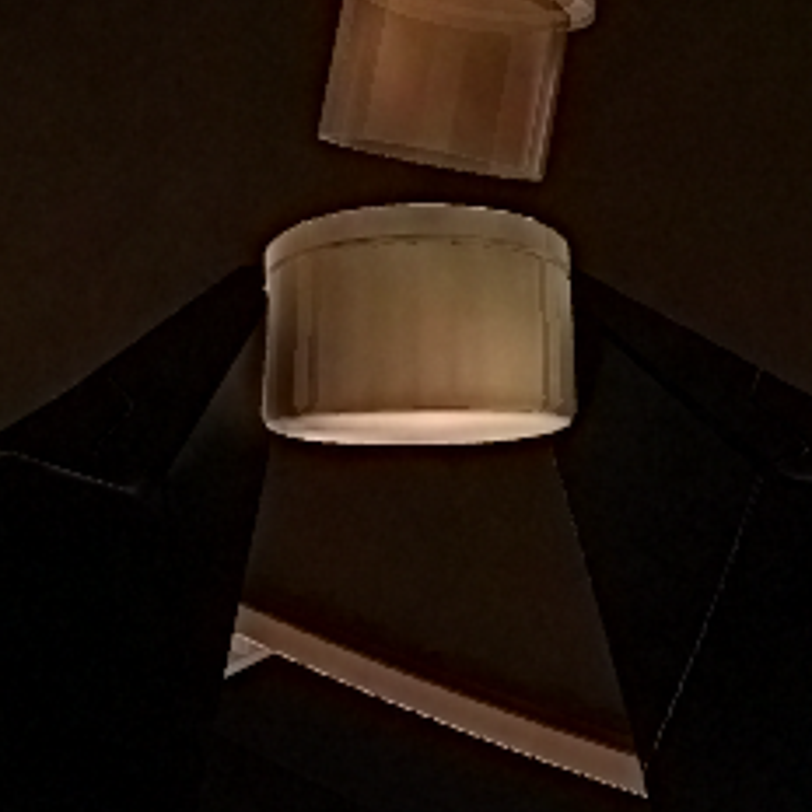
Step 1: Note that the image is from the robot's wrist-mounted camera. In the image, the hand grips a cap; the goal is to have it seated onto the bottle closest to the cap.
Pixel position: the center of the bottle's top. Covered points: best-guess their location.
[430, 158]

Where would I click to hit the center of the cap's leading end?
[416, 254]

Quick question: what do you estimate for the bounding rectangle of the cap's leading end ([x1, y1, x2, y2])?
[265, 202, 567, 292]

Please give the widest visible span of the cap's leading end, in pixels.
302 px

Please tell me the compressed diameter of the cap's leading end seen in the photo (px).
89 px

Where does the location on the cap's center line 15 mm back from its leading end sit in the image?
[418, 393]

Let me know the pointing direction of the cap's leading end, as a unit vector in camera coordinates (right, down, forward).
[0.02, -0.96, 0.27]

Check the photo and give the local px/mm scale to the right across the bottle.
9.3

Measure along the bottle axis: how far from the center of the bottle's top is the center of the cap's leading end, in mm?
10.4 mm

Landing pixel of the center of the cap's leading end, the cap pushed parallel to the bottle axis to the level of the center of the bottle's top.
[435, 158]

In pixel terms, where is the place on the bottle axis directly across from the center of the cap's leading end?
[412, 253]

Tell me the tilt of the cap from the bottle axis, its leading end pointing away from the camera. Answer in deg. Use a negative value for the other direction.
19

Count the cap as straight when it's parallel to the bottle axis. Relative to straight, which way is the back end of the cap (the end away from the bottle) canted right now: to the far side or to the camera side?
Camera side

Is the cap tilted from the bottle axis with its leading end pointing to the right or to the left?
left

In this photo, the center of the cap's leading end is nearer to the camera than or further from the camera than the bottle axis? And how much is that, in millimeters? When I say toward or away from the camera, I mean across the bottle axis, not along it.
Unclear from this view: probably between 19.0 mm nearer and 2.0 mm further. I'd look again from closer, or from another side.
